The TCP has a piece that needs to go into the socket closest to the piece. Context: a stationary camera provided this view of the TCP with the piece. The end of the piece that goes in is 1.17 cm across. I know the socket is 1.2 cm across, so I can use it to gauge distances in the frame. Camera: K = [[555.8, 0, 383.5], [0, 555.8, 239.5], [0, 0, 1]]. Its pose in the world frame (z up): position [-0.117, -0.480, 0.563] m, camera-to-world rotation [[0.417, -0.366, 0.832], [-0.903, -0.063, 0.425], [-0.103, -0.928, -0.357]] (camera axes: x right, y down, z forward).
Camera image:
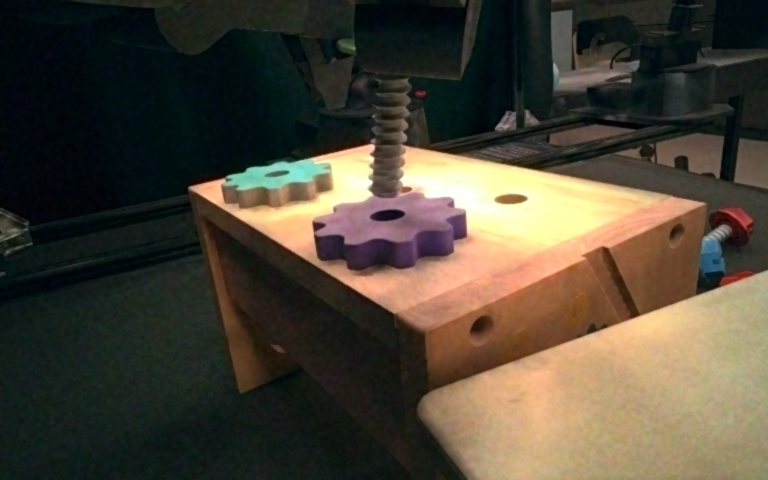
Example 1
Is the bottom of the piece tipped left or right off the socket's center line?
Left

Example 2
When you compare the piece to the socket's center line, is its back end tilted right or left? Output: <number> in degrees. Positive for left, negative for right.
-10
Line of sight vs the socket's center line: 72 degrees

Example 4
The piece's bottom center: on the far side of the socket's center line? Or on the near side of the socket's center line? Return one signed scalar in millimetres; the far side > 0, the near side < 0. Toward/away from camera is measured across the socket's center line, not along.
-0.3

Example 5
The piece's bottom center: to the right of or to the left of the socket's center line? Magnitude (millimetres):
Left, 0.6 mm
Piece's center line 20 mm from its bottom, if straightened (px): (377,134)

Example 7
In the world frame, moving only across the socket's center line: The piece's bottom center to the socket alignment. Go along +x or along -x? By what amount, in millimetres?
+x, 0.5 mm
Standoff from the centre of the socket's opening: 7.9 mm

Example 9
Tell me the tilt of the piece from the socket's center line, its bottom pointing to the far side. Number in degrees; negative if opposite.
6

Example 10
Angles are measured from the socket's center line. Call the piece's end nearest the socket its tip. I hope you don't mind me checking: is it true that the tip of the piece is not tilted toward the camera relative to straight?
Yes
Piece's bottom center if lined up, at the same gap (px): (385,192)

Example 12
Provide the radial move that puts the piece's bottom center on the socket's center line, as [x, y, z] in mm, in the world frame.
[0.5, -0.4, 0.0]
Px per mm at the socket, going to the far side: 0.9
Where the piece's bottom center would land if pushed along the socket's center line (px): (385,215)
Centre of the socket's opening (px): (387,214)
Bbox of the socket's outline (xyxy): [369, 209, 404, 220]
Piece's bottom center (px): (383,193)

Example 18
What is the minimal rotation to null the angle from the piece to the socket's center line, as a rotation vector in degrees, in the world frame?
[-12, 1, 0]
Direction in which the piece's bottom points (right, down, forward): [-0.07, 0.89, 0.45]

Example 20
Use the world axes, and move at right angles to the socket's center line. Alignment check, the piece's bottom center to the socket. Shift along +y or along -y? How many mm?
-y, 0.4 mm
